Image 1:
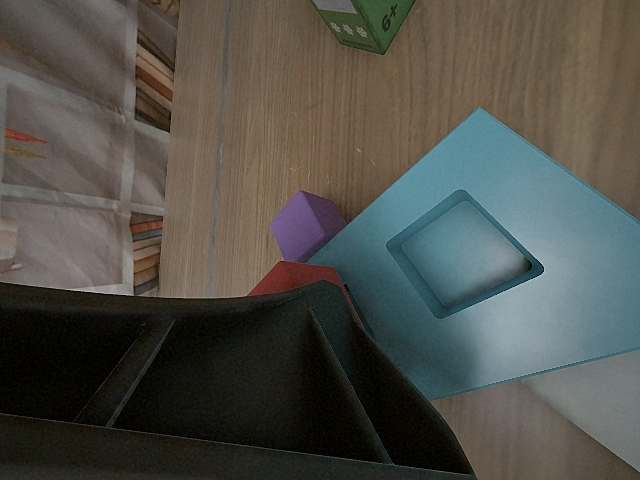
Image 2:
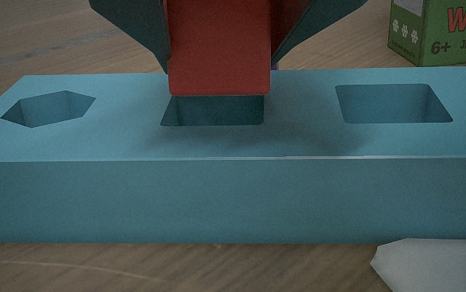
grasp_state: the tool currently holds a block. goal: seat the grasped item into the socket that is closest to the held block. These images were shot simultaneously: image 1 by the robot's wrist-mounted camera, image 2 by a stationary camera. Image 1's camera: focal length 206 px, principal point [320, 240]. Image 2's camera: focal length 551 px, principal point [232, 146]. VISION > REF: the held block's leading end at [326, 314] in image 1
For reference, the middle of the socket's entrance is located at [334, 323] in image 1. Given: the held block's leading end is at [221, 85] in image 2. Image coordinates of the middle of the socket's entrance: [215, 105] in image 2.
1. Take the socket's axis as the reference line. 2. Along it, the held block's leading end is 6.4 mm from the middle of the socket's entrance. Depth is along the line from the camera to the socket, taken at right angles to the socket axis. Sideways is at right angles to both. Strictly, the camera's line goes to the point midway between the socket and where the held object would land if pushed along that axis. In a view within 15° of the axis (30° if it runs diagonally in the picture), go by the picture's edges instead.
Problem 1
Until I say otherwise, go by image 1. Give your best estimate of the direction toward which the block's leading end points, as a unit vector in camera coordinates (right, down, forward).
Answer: [0.68, 0.17, 0.72]
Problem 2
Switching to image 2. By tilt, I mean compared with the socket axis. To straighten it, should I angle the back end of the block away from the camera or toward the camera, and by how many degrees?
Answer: Toward the camera, 8 degrees
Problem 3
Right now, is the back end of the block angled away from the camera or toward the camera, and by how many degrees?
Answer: Away from the camera, 8 degrees
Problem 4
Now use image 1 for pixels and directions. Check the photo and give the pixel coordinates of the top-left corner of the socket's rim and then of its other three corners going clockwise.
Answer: [300, 306], [341, 275], [381, 346], [327, 370]
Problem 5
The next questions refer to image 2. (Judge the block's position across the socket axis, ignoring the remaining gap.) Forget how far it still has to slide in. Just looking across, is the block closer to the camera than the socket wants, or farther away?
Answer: farther away
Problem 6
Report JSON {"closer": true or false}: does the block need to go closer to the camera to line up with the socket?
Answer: {"closer": true}
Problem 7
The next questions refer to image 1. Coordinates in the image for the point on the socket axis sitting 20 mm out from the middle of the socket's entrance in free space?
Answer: [313, 333]
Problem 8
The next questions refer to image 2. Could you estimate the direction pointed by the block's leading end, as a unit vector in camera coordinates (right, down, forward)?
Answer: [0.02, 0.95, 0.32]
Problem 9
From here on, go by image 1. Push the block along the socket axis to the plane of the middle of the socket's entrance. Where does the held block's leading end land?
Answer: [332, 311]
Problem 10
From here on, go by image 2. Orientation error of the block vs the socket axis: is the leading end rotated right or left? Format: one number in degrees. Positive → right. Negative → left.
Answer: -2
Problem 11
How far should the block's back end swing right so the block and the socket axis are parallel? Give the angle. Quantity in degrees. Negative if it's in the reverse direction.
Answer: -2
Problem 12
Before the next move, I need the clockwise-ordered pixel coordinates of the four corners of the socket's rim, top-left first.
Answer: [175, 88], [264, 86], [263, 125], [158, 126]
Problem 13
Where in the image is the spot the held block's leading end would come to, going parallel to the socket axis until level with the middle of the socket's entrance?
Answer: [222, 99]
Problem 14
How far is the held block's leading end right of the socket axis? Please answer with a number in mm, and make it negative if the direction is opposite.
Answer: 3.2
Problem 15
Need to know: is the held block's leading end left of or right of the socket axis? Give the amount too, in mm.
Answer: Right, 3.2 mm
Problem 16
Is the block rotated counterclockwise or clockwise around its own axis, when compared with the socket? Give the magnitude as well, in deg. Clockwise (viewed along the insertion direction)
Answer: Counterclockwise, 2°
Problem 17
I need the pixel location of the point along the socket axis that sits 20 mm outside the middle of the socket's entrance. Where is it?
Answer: [212, 60]
